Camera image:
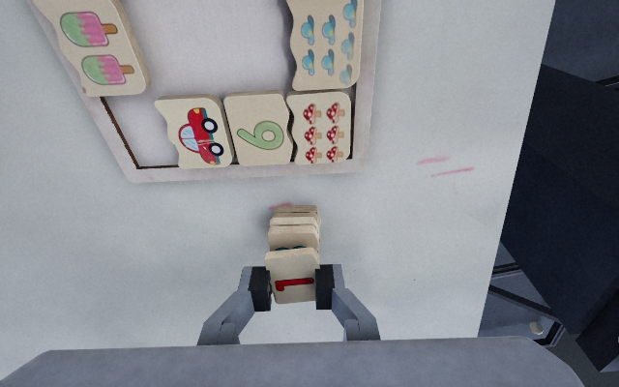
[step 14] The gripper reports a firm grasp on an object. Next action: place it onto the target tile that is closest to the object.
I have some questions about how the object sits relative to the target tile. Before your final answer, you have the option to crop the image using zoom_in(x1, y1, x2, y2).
zoom_in(250, 190, 370, 310)
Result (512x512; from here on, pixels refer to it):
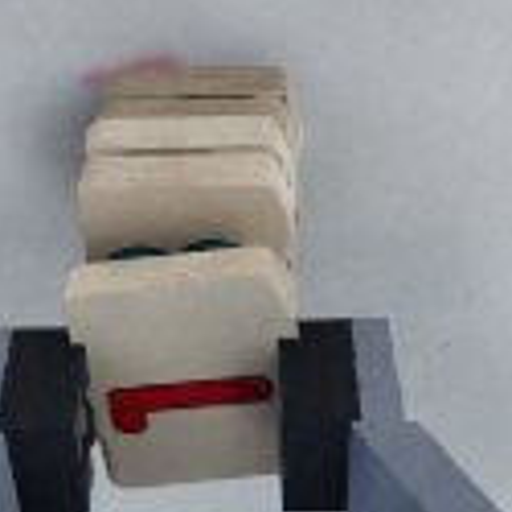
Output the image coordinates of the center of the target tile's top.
(191, 278)
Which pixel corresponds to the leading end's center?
(196, 355)
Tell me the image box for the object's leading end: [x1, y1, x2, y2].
[64, 241, 314, 456]
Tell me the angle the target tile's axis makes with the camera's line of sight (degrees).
51°
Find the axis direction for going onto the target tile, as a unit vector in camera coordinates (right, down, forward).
[-0.01, -0.62, 0.79]
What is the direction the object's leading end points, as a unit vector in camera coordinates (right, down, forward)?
[-0.02, -0.50, 0.86]
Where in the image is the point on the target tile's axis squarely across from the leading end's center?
(189, 338)
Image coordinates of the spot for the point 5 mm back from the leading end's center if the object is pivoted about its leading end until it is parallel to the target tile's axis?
(195, 388)
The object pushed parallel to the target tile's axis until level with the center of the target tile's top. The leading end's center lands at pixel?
(198, 295)
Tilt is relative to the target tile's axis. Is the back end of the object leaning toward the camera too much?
Yes
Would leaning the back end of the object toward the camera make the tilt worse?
Yes
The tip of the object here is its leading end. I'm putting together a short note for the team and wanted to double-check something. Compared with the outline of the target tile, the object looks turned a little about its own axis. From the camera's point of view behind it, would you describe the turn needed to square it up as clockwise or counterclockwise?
Clockwise
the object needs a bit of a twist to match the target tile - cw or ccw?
cw
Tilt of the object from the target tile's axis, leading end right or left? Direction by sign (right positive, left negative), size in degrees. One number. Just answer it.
0
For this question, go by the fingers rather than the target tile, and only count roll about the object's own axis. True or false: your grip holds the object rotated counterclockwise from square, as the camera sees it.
True
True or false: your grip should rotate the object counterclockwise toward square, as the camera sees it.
False
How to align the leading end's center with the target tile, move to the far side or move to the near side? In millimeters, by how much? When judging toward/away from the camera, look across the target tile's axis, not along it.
Near side, 3.6 mm
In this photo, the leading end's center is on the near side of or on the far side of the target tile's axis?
Far side
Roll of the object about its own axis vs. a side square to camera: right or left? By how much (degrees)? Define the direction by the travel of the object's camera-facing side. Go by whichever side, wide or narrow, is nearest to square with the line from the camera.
Left, 10°
